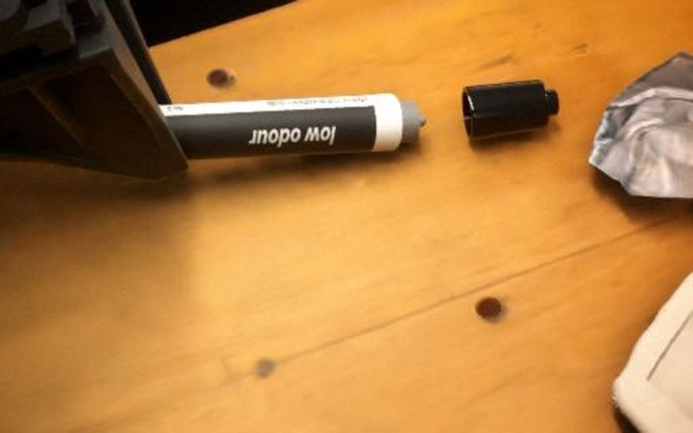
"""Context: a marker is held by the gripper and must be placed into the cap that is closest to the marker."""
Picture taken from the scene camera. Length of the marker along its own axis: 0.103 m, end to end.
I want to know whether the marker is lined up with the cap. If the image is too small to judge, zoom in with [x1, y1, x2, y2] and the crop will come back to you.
[240, 0, 490, 250]
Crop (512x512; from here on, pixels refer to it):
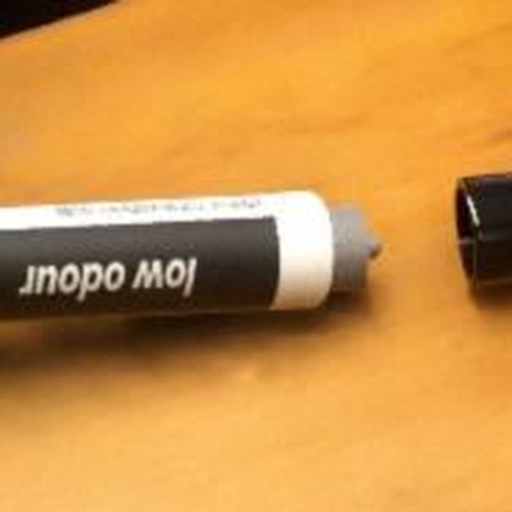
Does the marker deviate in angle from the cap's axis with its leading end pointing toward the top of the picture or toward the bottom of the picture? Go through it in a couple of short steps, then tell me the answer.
Leading end at (381, 246)
50 mm back along its center line: (74, 261)
If it were straight, that would be at (67, 286)
The difference has a component of 23.7 px toward the top of the picture
At about 6.44 px/mm, that's 23.7 / 6.44 = 3.7 mm
Its tail end leans asin(3.7 / 50) = 4° that way, so its leading end points toward the bottom of the picture
So: down
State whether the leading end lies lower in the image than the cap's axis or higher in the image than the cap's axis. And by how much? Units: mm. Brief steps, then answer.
Leading end at (381, 246), cap at (465, 232)
Gap along the axis ≈ 13.3 mm
Pushed straight in, it lands at (464, 235)
Its miss has a component of 3.6 px toward the bottom of the picture
Scale that way ≈ 6.33 px/mm
Offset = 3.6 / 6.33 = 0.6 mm
So: lower, 0.6 mm
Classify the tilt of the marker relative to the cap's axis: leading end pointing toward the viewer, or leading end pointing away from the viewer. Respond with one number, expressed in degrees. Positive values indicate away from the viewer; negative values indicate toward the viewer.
+12
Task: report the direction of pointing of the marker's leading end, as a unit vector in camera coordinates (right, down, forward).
[0.96, -0.06, 0.28]
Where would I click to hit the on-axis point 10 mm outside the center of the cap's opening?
(403, 240)
